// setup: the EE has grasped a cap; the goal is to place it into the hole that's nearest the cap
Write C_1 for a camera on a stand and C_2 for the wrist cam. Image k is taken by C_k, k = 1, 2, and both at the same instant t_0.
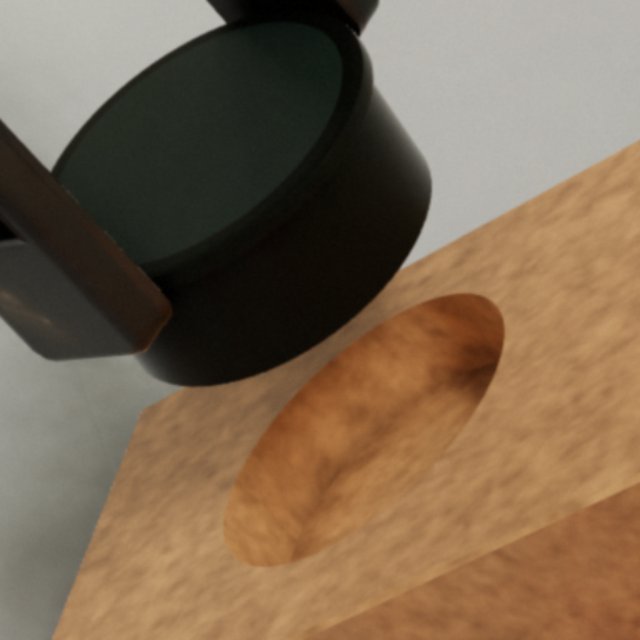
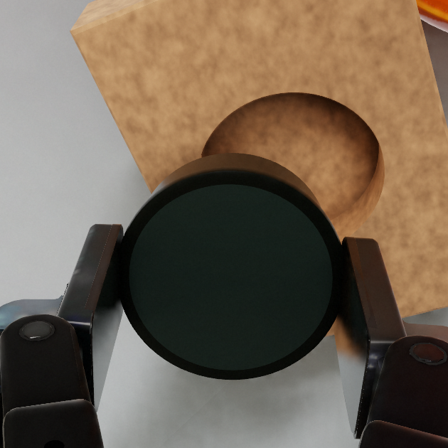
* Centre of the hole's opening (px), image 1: (361, 427)
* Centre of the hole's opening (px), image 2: (289, 179)
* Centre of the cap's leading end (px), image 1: (277, 256)
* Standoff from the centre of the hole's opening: 19 mm
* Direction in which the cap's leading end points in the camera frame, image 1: [0.53, 0.65, 0.54]
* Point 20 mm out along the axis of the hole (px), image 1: (254, 318)
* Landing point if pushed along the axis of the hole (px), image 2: (234, 204)
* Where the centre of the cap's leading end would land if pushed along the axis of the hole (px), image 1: (374, 357)
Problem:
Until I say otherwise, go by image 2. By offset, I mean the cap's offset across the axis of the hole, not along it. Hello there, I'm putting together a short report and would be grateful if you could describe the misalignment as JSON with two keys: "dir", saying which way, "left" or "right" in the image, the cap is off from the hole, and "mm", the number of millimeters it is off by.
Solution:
{"dir": "left", "mm": 13}
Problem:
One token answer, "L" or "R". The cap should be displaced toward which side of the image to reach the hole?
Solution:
R
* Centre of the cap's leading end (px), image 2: (231, 246)
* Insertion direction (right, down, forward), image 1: [0.66, 0.66, 0.36]
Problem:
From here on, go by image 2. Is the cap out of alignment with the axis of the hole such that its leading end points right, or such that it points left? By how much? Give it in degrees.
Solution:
1° left
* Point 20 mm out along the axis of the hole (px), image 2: (291, 224)
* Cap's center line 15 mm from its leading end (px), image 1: (215, 171)
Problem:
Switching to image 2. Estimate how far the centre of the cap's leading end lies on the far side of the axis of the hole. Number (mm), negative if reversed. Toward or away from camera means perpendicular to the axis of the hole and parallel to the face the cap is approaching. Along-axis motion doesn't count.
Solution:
+7
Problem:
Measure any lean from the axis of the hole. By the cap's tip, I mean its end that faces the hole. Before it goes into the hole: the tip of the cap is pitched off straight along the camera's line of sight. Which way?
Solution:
Away from the lens
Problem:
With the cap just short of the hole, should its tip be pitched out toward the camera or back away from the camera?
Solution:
Out toward the camera
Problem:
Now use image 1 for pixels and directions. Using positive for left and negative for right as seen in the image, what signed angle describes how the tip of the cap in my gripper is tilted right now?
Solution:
6°
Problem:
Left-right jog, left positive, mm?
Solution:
7 mm
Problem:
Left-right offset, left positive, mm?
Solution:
-7 mm
